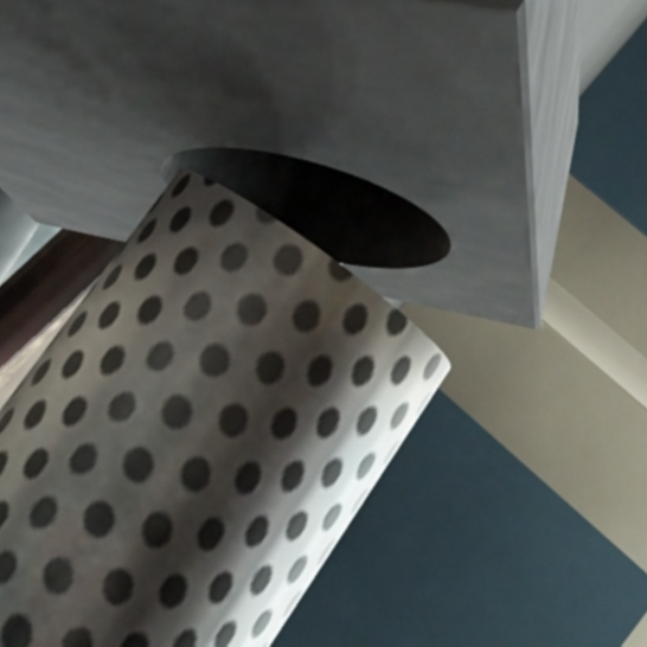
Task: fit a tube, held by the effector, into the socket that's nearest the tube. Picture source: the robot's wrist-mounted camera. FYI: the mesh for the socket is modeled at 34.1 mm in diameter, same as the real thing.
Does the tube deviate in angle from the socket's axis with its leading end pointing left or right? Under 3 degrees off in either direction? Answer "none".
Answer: Right

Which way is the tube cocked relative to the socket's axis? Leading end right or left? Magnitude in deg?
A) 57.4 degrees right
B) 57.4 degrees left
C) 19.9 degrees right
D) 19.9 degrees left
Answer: C

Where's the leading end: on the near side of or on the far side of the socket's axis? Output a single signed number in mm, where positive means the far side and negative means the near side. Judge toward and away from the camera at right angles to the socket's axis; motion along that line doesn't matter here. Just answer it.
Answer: -15.1

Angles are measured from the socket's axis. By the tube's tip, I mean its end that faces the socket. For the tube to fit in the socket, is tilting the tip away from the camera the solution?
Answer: Yes

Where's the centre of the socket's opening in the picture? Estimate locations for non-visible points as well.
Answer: x=303, y=212

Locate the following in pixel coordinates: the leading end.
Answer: x=311, y=269

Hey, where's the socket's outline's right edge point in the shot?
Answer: x=449, y=253

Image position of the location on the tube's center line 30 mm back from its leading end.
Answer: x=127, y=531

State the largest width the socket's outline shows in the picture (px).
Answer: 300 px

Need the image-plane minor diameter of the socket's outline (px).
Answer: 92 px

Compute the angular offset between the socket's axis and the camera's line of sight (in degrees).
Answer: 72.4 degrees

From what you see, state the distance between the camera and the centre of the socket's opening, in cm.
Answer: 14.5 cm

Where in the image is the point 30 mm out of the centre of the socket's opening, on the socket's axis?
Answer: x=229, y=479

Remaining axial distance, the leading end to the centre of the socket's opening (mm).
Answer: 10.3 mm

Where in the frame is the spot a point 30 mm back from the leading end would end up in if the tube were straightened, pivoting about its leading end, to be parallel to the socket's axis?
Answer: x=226, y=585

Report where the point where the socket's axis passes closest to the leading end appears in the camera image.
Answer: x=280, y=298

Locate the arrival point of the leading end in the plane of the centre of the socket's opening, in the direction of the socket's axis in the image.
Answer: x=336, y=175

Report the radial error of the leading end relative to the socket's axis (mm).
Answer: 15.2 mm
